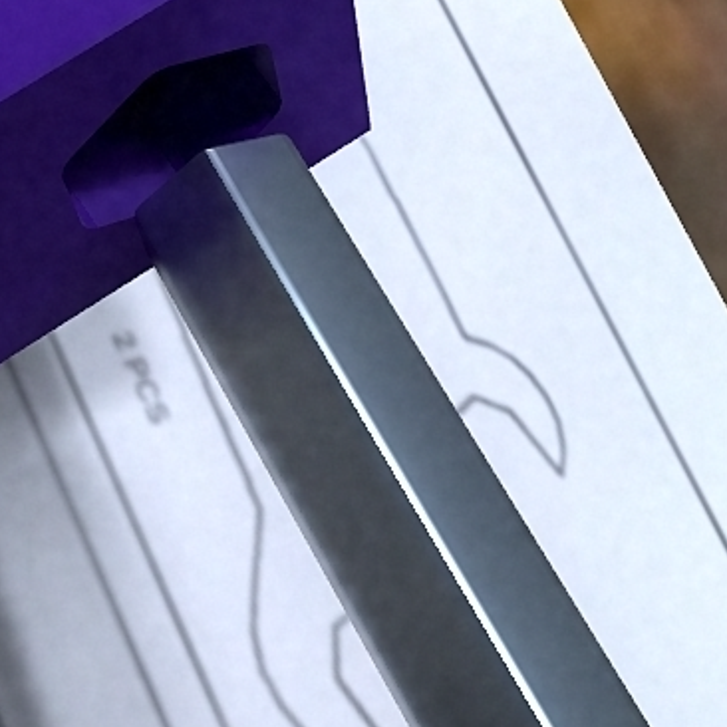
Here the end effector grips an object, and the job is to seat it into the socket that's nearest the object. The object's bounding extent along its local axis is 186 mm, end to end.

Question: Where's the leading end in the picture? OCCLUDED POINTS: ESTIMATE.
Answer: [215, 192]
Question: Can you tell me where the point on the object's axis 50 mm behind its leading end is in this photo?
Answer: [486, 658]
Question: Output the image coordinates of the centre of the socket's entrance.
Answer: [175, 137]
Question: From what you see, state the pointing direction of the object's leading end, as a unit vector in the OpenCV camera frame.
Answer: [-0.47, -0.76, 0.45]
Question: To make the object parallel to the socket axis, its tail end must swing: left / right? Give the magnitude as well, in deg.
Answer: right, 5°
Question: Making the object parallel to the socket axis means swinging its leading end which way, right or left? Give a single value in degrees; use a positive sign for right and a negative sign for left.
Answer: -5
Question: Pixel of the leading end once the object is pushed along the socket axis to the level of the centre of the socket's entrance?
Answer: [195, 165]
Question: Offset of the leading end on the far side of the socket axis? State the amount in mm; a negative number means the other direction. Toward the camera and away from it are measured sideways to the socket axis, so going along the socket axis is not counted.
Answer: 6.8
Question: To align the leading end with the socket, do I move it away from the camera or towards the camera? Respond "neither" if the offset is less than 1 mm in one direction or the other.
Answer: towards
